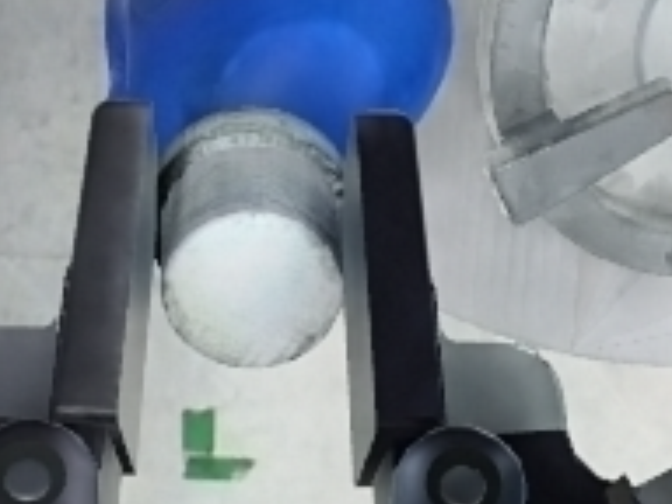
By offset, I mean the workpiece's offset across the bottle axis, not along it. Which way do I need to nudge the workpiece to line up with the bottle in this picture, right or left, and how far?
Right, 5.0 mm

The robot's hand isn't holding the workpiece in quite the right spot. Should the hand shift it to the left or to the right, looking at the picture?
It should shift it to the right.

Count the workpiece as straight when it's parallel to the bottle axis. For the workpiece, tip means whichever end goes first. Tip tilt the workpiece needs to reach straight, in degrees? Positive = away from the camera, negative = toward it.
-4°

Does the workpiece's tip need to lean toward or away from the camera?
It needs to lean toward the camera.
